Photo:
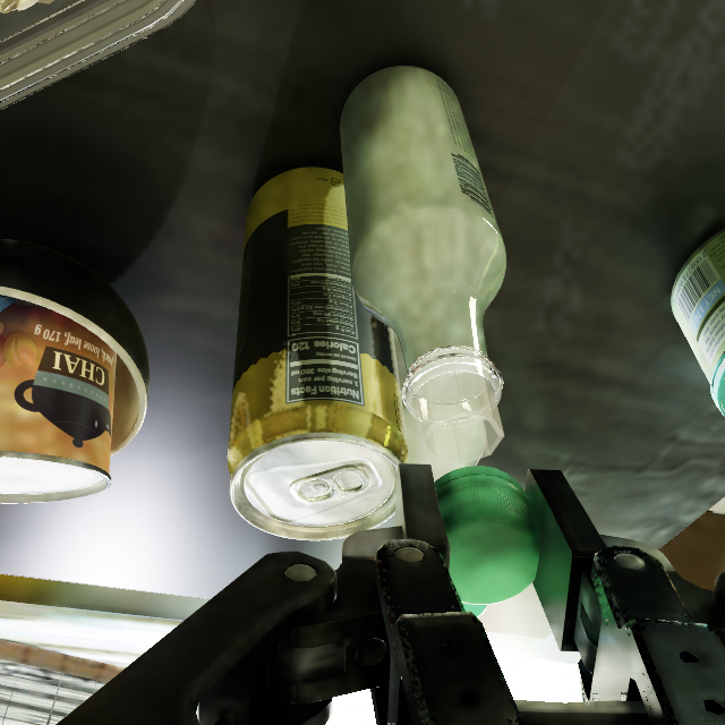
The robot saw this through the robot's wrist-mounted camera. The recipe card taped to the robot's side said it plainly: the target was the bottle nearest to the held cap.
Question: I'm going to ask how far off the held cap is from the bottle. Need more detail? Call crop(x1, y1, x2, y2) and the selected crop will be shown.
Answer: crop(300, 340, 600, 640)
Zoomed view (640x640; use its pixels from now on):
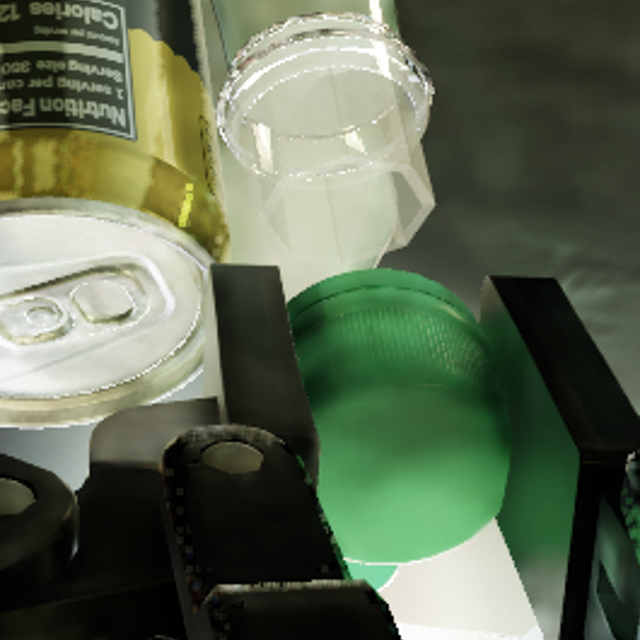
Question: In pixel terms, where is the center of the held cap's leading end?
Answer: (370,363)
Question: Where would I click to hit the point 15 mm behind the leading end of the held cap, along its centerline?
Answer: (389,454)
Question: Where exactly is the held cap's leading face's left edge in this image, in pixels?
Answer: (257,382)
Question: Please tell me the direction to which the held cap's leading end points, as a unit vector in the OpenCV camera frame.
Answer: [0.01, -0.44, 0.90]
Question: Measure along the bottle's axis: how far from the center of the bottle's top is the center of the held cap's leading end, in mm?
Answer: 18.9 mm
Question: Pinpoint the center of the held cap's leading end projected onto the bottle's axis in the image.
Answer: (371,351)
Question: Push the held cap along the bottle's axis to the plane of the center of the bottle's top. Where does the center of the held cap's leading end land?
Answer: (344,225)
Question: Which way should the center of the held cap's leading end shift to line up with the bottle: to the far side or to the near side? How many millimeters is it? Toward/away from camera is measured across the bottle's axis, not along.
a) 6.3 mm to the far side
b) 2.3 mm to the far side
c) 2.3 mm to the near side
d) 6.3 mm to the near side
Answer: c
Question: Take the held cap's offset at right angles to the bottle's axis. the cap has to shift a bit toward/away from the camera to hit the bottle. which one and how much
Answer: toward, 2.3 mm
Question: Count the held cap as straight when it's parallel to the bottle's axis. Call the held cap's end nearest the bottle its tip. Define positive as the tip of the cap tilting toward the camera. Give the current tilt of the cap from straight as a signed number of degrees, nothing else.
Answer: -20
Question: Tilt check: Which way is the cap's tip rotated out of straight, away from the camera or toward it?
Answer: The tip is rotated 20° away from the camera.
